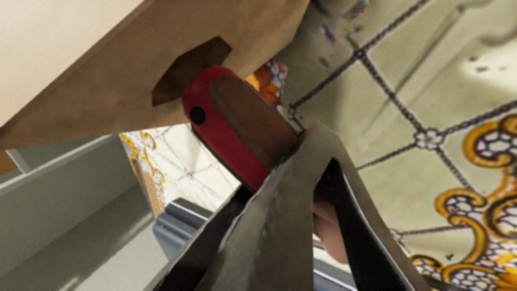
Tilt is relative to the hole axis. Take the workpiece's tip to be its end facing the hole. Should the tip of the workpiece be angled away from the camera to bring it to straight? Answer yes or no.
no
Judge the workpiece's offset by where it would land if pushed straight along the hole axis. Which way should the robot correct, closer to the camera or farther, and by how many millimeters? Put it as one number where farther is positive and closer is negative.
-5 mm
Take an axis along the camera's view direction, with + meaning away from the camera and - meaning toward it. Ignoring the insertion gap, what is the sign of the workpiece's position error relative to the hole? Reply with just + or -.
+
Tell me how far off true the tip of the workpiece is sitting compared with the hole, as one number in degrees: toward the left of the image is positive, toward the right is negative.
5.9°
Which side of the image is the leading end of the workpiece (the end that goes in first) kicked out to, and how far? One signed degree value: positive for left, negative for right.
5.9°
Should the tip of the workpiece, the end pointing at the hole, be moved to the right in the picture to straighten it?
Yes
